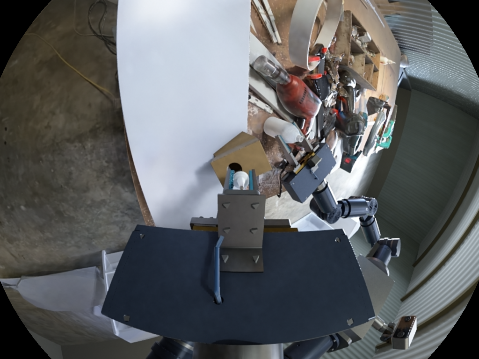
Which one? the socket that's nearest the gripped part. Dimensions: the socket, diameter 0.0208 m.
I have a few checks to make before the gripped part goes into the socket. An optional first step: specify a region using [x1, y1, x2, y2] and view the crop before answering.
[200, 140, 300, 240]
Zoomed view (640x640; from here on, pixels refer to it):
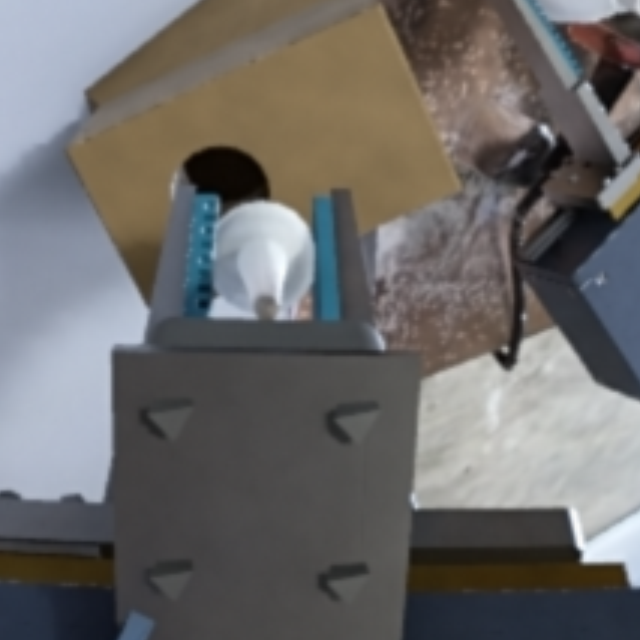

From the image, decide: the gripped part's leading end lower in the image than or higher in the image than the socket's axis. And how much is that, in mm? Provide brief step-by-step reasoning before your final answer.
Leading end at [261, 253], socket at [221, 193]
Gap along the axis ≈ 33.1 mm
Pushed straight in, it lands at [262, 207]
Its miss has a component of 14.0 px toward the bottom of the picture
Scale that way ≈ 4.54 px/mm
Offset = 14.0 / 4.54 = 3.1 mm
So: 3.1 mm lower

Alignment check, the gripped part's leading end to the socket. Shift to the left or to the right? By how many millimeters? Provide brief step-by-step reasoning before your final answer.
Leading end at [261, 253], socket at [221, 193]
Gap along the axis ≈ 33.1 mm
Pushed straight in, it lands at [262, 207]
Its miss has a component of 41.1 px to the right
Scale that way ≈ 4.72 px/mm
Offset = 41.1 / 4.72 = 8.7 mm
So: 8.7 mm left

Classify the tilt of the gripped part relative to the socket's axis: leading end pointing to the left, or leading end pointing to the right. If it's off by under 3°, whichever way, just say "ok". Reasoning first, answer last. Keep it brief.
Leading end at [261, 253]
50 mm back along its center line: [264, 287]
If it were straight, that would be at [258, 356]
The difference has a component of 5.5 px to the right
At about 7.02 px/mm, that's 5.5 / 7.02 = 0.8 mm
Its rear end leans asin(0.8 / 50) = 1° that way, so its leading end points to the left
So: ok

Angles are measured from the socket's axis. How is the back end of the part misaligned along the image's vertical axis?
Tilted up

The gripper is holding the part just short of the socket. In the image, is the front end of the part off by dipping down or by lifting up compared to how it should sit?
down

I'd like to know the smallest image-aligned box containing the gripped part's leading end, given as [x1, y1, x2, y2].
[208, 201, 313, 305]

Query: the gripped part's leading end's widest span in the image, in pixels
105

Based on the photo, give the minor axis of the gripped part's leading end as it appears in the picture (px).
103

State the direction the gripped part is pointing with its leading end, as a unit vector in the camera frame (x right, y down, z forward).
[0.00, -0.10, 1.00]
